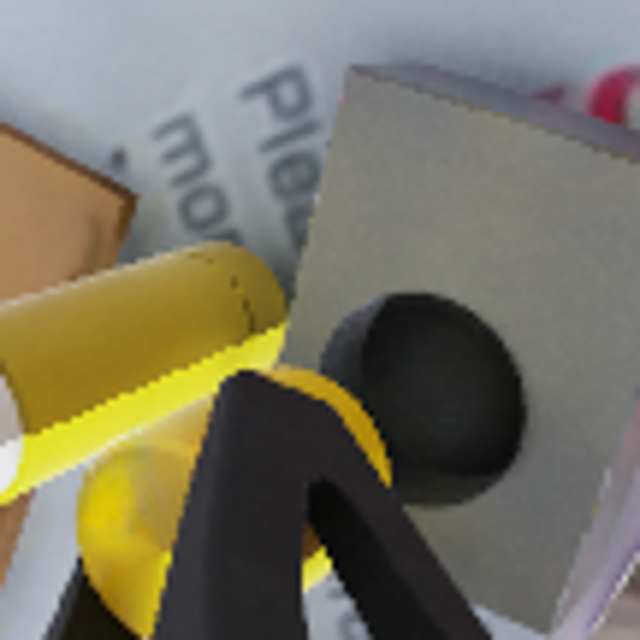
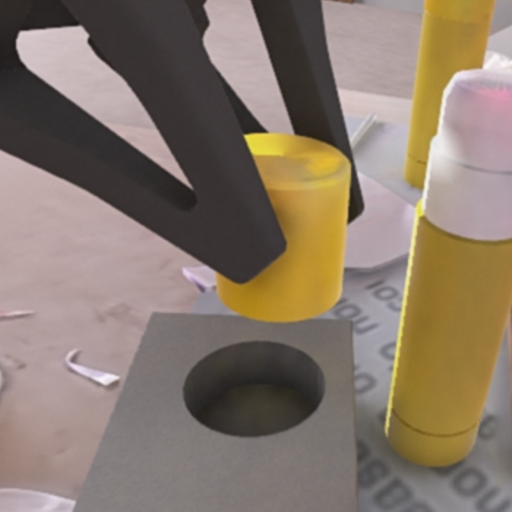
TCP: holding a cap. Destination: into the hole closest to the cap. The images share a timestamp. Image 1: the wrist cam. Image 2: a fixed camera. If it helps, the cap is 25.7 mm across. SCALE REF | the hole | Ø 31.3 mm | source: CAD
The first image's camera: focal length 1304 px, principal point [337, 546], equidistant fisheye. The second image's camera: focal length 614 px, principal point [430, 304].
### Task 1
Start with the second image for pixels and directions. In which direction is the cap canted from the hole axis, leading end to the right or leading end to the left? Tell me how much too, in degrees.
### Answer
0 deg
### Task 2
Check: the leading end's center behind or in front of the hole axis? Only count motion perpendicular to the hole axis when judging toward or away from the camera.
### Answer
behind
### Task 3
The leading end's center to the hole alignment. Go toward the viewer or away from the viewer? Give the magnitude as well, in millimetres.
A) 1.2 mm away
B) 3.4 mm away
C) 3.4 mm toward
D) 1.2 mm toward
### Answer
C
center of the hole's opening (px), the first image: [418, 402]
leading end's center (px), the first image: [295, 465]
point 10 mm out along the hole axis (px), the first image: [388, 420]
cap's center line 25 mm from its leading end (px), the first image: [185, 538]
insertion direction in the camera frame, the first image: [0.44, -0.35, 0.83]
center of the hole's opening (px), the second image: [256, 384]
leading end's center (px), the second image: [280, 286]
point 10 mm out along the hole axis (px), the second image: [255, 351]
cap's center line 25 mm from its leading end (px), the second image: [281, 175]
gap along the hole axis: 25.1 mm
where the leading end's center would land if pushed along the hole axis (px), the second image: [280, 373]
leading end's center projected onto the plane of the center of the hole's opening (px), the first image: [379, 413]
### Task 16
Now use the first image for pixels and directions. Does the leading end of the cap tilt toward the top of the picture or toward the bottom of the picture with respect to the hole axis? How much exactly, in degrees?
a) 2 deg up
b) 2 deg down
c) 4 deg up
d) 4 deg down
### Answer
a
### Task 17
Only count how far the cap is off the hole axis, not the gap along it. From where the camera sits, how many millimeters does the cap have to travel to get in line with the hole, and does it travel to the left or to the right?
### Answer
5.9 mm, to the right
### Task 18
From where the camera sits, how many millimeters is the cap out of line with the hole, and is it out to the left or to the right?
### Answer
5.9 mm, to the left
